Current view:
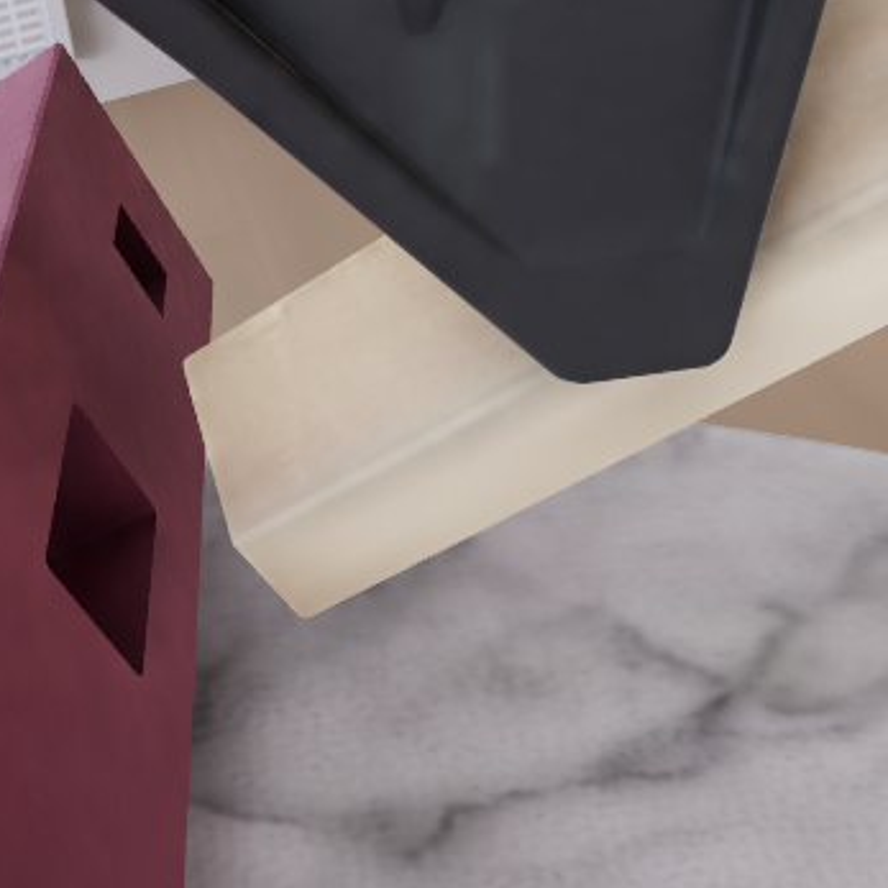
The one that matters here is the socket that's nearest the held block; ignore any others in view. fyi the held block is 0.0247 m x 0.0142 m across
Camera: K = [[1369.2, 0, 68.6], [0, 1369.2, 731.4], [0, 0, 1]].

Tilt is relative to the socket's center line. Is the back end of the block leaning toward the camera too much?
No

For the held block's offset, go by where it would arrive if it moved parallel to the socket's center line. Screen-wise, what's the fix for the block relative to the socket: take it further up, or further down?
Take it further up on the screen.

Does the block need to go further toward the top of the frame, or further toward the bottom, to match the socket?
Further toward the top

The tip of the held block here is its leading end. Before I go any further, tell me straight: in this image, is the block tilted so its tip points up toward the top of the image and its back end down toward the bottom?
No

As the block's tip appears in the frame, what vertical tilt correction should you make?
Tip tilted up

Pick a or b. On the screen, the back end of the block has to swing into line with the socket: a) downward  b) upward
a

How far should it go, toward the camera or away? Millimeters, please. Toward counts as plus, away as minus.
+1.0 mm

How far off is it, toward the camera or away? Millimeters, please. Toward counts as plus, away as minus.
-1.0 mm

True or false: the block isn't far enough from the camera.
False
